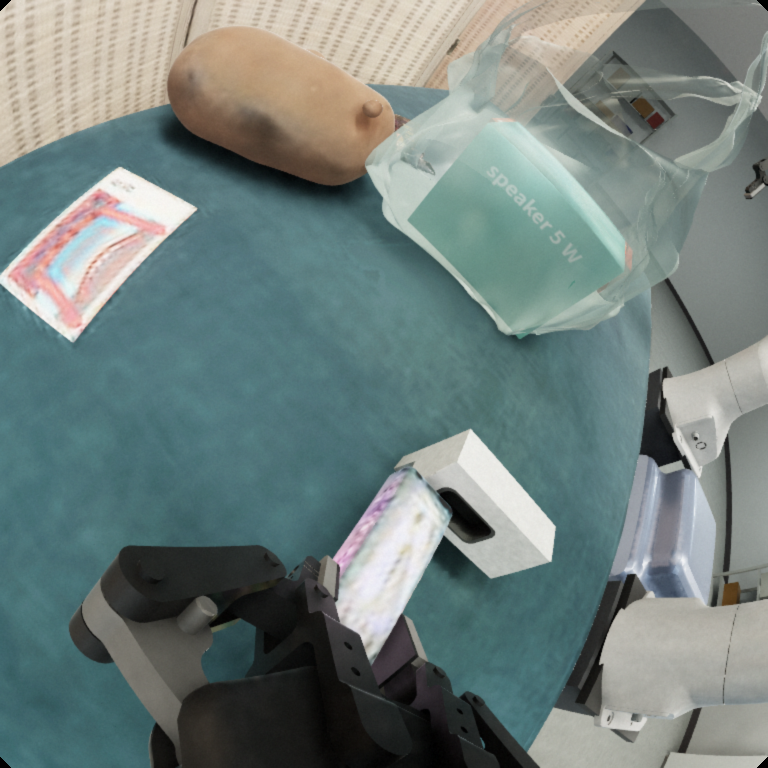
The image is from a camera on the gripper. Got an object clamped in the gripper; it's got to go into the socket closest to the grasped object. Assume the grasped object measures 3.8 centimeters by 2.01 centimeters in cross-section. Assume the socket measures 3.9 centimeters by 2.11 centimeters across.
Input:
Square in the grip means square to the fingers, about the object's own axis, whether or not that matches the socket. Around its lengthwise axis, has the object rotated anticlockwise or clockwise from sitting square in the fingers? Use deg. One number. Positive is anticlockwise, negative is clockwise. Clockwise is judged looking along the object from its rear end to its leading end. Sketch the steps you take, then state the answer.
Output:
Across its leading end, its midline runs from [401, 468] to [443, 511]
Square in the fingers, that would run from [399, 469] to [446, 510]
So it's rolled about 7° clockwise
Final answer: -7
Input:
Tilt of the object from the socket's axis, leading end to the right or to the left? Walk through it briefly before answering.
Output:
Leading end at [423, 490]
50 mm back along its center line: [381, 563]
If it were straight, that would be at [385, 562]
The difference has a component of 3.6 px to the left
At about 2.21 px/mm, that's 3.6 / 2.21 = 1.6 mm
Its rear end leans asin(1.6 / 50) = 2° that way, so its leading end points to the right
Final answer: right
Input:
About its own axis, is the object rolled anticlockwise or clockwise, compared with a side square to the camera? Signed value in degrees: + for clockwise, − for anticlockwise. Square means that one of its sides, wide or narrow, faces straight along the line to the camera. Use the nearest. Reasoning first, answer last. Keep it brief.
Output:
Across its leading end, its midline runs from [401, 468] to [443, 511]
Square to the camera, that would run from [395, 475] to [451, 505]
So it's rolled about 27° clockwise
Final answer: 27
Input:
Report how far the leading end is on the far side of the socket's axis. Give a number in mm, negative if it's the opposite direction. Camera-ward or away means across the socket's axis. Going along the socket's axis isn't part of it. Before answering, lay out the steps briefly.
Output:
Leading end at [423, 490], socket at [459, 517]
Gap along the axis ≈ 1.4 mm
Pushed straight in, it lands at [424, 488]
Its miss has a component of 13.2 px nearer to the camera
Scale that way ≈ 1.2 px/mm
Offset = 13.2 / 1.2 = 11.0 mm
Final answer: -11.0
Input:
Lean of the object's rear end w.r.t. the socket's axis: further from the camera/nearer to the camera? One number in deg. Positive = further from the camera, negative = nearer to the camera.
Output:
2
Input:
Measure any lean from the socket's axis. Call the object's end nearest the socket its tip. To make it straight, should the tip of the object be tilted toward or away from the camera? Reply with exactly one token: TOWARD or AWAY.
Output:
AWAY
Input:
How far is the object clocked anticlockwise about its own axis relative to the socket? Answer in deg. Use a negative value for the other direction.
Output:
-1
